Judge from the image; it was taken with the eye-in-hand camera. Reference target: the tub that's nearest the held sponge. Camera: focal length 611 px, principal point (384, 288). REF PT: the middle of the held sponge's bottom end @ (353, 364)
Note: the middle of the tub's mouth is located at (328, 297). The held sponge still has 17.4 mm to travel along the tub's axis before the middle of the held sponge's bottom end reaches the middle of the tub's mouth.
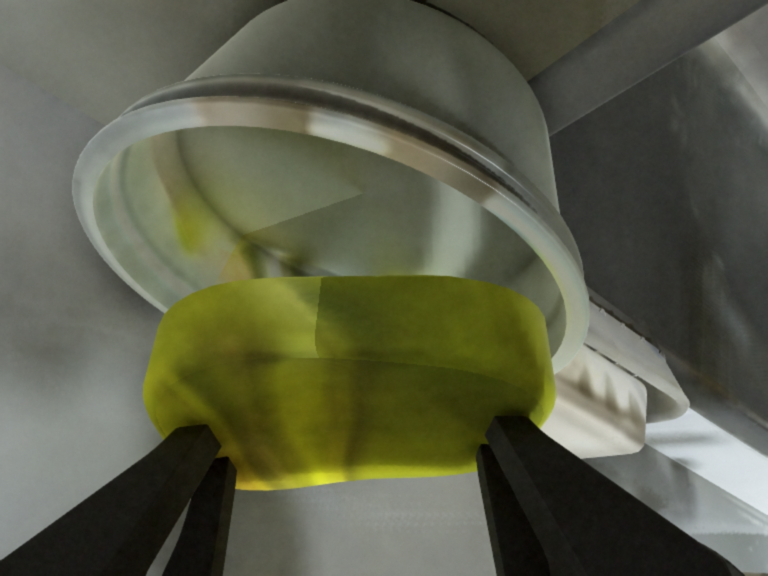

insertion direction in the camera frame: [0.21, -0.84, 0.49]
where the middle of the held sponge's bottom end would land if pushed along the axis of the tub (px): (369, 303)
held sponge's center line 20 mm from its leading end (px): (355, 445)

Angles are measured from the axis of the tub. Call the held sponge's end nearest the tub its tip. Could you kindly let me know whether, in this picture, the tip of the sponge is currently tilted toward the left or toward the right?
The tip is tilted toward the left.

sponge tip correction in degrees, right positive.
14
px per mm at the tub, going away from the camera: 1.8

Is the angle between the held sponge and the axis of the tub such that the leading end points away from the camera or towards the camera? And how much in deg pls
away, 6°

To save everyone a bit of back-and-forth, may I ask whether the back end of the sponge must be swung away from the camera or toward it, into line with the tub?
Away

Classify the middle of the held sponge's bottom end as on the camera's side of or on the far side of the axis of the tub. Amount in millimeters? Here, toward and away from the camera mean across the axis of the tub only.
camera's side, 3.1 mm

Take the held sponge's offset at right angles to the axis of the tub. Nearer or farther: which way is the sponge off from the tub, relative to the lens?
Nearer

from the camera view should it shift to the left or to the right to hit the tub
to the left
